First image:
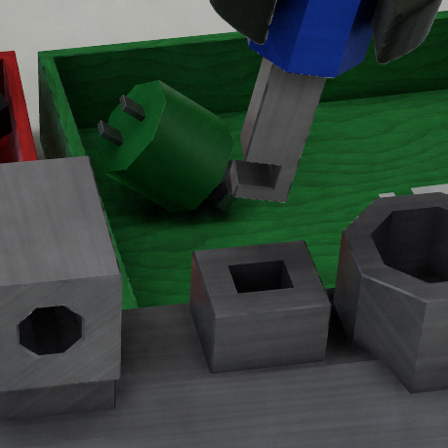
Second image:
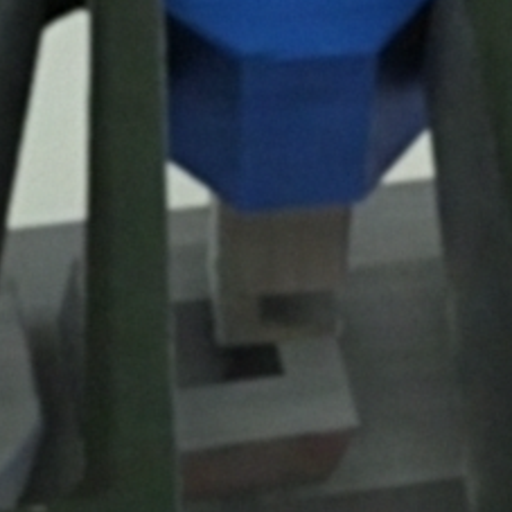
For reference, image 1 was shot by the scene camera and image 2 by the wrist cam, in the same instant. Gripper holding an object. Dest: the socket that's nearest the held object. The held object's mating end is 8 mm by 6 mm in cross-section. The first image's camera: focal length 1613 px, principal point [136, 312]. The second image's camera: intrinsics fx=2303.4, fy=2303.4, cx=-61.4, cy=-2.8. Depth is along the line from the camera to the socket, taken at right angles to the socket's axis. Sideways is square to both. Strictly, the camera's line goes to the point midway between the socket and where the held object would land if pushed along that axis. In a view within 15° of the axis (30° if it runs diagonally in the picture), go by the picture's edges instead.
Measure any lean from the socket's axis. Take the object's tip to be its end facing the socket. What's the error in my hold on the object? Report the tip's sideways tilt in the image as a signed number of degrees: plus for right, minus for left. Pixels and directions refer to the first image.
-10°
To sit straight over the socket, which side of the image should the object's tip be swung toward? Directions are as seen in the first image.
Right
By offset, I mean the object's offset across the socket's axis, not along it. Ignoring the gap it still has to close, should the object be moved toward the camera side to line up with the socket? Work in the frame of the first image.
Yes
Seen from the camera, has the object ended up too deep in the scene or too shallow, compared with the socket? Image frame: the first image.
Too deep
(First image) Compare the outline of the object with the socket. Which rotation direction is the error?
Clockwise
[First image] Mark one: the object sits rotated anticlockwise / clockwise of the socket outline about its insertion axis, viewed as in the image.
clockwise
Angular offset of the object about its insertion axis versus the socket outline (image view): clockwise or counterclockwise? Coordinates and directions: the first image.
clockwise
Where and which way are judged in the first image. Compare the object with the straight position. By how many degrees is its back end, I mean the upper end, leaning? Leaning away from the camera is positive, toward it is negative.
-3°
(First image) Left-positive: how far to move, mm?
-1.6 mm
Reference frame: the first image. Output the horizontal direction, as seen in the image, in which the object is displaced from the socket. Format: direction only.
left
